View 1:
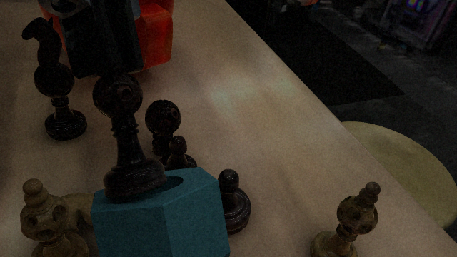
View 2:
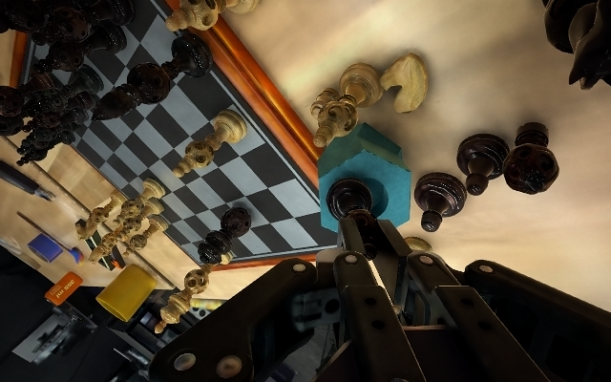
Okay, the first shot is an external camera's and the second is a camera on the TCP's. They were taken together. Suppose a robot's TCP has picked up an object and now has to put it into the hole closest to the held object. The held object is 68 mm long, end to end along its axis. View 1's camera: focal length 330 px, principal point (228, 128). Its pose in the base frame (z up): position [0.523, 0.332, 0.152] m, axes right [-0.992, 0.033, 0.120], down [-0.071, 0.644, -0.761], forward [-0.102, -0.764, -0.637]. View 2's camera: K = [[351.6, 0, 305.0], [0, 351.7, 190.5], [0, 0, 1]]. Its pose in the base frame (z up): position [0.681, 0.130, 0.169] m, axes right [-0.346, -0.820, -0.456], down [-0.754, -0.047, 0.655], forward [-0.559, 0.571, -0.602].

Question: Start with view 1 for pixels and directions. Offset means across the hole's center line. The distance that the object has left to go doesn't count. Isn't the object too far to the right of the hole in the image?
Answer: No
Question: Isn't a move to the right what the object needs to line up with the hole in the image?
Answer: Yes
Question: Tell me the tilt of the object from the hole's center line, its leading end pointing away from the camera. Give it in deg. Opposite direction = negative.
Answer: -2
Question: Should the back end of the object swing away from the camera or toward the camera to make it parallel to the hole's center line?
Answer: toward
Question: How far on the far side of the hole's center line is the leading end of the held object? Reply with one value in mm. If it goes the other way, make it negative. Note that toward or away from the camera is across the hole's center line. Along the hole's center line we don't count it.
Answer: -8.0
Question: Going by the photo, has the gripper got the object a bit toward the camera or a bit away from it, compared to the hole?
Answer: A bit toward the camera, 8.0 mm.
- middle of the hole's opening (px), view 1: (153, 185)
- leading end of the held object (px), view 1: (136, 188)
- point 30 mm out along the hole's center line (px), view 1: (141, 125)
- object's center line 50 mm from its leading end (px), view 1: (114, 80)
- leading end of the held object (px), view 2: (348, 198)
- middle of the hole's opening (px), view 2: (365, 200)
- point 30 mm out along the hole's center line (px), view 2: (373, 221)
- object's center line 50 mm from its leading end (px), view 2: (361, 237)
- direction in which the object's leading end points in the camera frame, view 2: [-0.01, -0.36, 0.93]
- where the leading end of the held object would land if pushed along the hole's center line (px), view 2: (347, 196)
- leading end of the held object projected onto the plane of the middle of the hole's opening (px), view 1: (138, 193)
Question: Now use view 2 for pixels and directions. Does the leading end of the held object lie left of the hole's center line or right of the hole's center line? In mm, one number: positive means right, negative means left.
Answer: -9.5
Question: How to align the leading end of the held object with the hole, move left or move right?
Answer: right
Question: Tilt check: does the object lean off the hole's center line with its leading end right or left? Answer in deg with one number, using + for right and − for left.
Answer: -2
